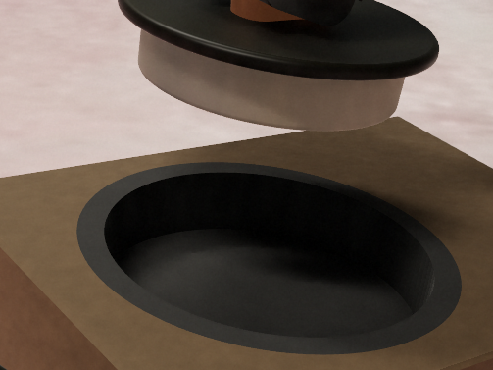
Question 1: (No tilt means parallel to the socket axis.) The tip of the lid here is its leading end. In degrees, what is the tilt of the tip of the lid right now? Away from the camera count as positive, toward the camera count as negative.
-1.7°
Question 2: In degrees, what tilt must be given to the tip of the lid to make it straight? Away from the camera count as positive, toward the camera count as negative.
+1.7°
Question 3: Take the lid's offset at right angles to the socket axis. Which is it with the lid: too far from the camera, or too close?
Too far from the camera, 17.5 mm.
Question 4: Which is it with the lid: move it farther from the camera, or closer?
Move it closer to the camera, 17.5 mm.
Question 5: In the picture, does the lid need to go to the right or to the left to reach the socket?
It needs to go to the right.
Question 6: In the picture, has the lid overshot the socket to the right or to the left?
It has overshot to the left.
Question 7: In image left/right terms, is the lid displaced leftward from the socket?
Yes
